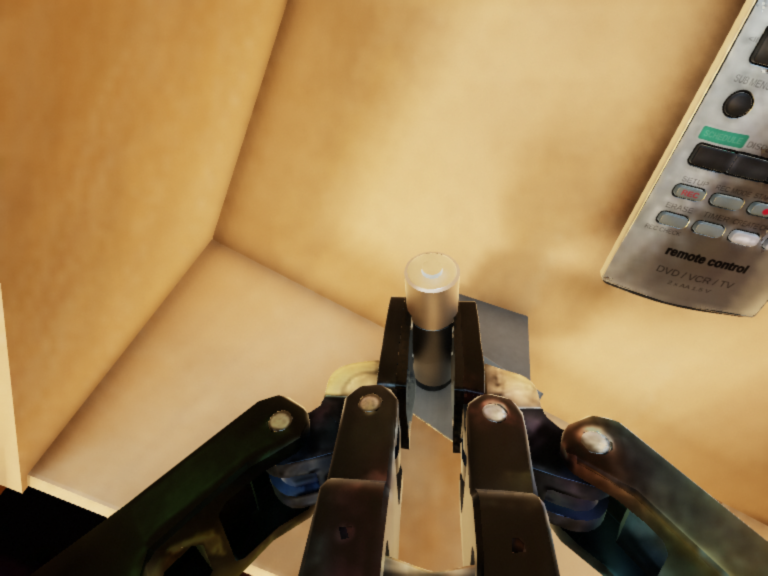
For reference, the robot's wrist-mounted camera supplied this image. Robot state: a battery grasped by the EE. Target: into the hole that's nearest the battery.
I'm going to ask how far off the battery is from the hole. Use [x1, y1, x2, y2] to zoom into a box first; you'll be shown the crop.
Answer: [350, 250, 550, 450]
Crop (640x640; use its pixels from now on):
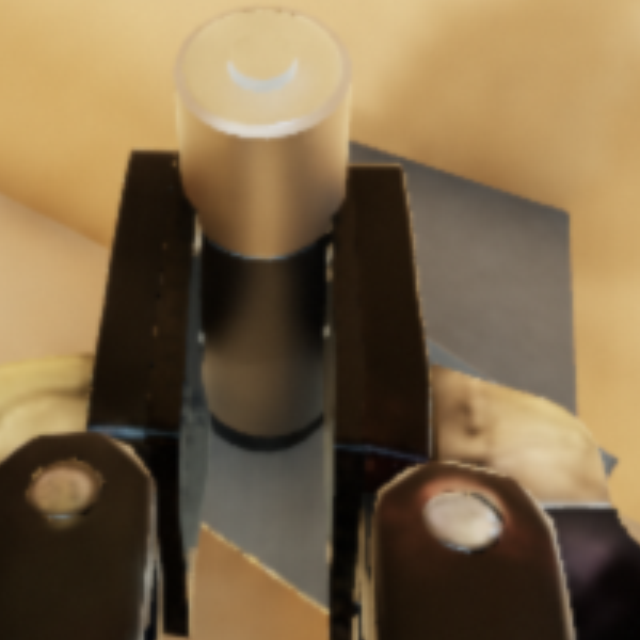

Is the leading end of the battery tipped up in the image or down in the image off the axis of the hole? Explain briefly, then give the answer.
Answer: Leading end at (266, 376)
30 mm back along its center line: (263, 202)
If it were straight, that would be at (261, 329)
The difference has a component of 132.2 px up in the image
At about 11.43 px/mm, that's 132.2 / 11.43 = 11.6 mm
Its back end leans asin(11.6 / 30) = 23° that way, so its leading end points down in the image
Answer: Down

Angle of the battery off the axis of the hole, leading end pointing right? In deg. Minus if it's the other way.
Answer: -1

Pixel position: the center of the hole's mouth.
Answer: (263, 378)

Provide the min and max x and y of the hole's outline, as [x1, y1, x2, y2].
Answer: [190, 305, 336, 452]

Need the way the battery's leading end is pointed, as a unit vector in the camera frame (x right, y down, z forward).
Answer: [0.08, 0.64, 0.76]

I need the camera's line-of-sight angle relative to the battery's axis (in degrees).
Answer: 30 degrees

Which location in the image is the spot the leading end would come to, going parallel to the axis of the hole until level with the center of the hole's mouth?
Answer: (266, 380)
